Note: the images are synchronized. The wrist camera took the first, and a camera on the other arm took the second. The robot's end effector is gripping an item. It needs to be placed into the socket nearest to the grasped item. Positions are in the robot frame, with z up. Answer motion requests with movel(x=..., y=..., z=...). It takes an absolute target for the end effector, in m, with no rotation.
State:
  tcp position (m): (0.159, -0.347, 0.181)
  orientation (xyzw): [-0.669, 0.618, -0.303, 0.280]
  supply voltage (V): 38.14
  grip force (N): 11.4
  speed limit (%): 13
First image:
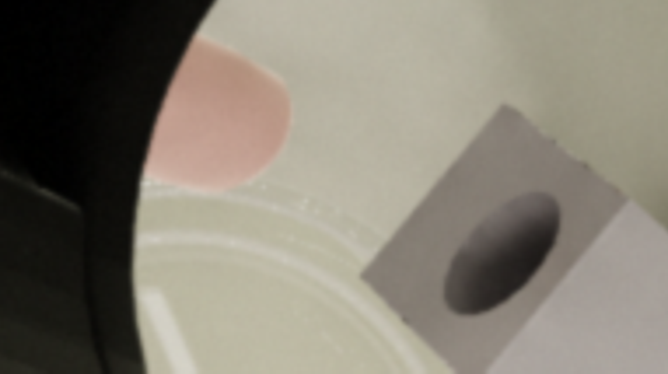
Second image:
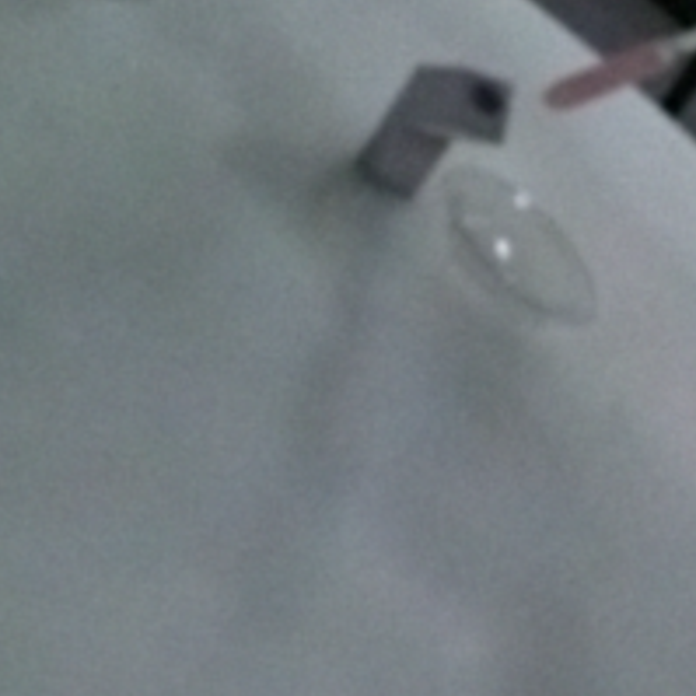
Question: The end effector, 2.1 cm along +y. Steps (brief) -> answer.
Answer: Now at (0.159, -0.347, 0.181)
Move by (0.000, 0.021, 0.000)
x: 0.159 + 0.000 = 0.159
y: -0.347 + 0.021 = -0.326
z: 0.181 + 0.000 = 0.181
Answer: movel(x=0.159, y=-0.326, z=0.181)
